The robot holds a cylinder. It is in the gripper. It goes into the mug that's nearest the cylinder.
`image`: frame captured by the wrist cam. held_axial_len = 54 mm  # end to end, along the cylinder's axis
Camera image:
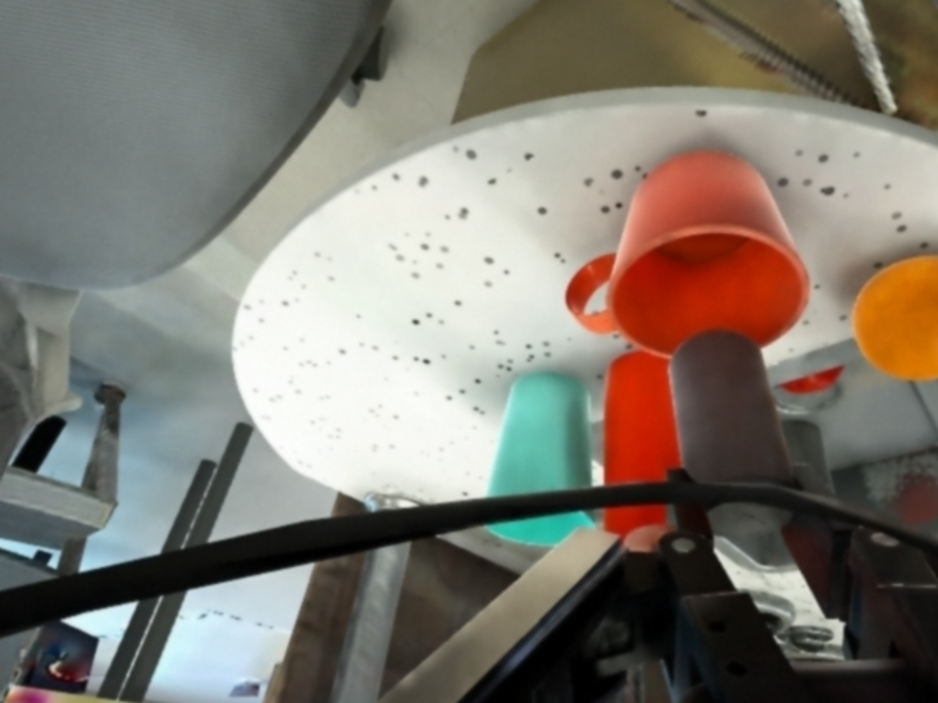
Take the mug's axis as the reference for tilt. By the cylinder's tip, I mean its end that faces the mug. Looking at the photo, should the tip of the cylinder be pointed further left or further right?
It should be pointed further right.
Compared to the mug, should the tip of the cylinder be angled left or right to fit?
Right.
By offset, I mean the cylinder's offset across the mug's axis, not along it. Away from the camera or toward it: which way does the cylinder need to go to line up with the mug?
toward
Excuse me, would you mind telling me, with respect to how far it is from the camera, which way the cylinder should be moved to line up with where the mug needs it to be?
Nearer the camera
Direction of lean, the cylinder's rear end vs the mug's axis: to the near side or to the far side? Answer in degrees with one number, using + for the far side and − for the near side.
-3
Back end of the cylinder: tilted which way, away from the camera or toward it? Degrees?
Toward the camera, 3°
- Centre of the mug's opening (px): (705, 303)
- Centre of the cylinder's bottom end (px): (713, 354)
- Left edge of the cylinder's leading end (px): (671, 361)
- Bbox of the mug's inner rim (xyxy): [613, 232, 800, 358]
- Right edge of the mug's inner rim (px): (801, 293)
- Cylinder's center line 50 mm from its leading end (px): (742, 503)
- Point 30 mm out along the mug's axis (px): (710, 387)
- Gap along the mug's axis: 1.0 cm
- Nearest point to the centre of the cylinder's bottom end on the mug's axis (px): (706, 328)
